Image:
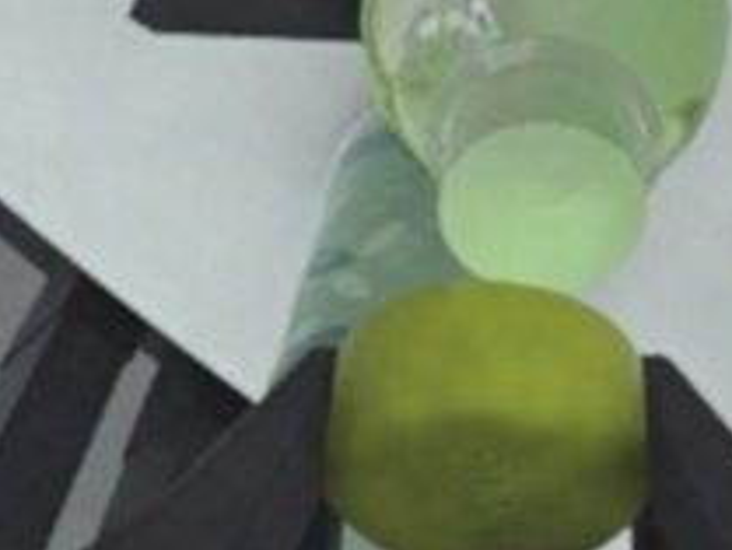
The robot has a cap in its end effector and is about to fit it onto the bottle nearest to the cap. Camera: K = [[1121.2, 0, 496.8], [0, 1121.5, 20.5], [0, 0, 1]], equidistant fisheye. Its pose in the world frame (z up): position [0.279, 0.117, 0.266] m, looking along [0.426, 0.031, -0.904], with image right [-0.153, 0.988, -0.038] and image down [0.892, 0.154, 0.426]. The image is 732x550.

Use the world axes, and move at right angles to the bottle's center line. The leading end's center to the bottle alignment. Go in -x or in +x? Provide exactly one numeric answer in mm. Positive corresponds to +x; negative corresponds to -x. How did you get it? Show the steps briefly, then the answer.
Move right ≈ 5.2 mm, along [-0.14, 0.99, 0.00]
Move away from the camera ≈ 1.5 mm, along [0.99, 0.14, 0.00]
x: 5.2 × -0.14 + 1.5 × 0.99 = 0.8 mm
=> 0.8
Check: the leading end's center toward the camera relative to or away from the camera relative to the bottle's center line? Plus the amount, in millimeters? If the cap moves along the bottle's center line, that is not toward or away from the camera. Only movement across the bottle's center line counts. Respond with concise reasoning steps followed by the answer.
Leading end at (489, 387), bottle at (543, 213)
Gap along the axis ≈ 32.5 mm
Pushed straight on, it lands at (501, 201)
Its miss has a component of 10.1 px toward the camera
Scale that way ≈ 6.72 px/mm
Offset = 10.1 / 6.72 = 1.5 mm
=> Toward, 1.5 mm
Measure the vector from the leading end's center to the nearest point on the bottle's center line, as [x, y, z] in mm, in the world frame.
[0.8, 5.4, 0.0]
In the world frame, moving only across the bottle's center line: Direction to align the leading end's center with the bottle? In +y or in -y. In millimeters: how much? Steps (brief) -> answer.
Move right ≈ 5.2 mm, along [-0.14, 0.99, 0.00]
Move away from the camera ≈ 1.5 mm, along [0.99, 0.14, 0.00]
y: 5.2 × 0.99 + 1.5 × 0.14 = 5.4 mm
=> +y, 5.4 mm
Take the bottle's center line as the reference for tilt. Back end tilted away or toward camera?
away
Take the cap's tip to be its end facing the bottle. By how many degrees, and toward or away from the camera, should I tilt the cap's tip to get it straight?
7 degrees, away from the camera.
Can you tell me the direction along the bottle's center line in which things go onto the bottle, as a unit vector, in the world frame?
[0.00, 0.00, -1.00]
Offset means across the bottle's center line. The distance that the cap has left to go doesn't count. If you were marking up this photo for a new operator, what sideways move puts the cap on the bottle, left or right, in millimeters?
Right, 5.2 mm
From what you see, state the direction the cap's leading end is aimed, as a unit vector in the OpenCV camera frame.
[0.03, -0.53, 0.85]
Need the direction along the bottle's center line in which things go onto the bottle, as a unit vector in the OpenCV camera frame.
[0.04, -0.43, 0.90]
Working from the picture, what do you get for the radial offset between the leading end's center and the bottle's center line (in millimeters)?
5.4 mm
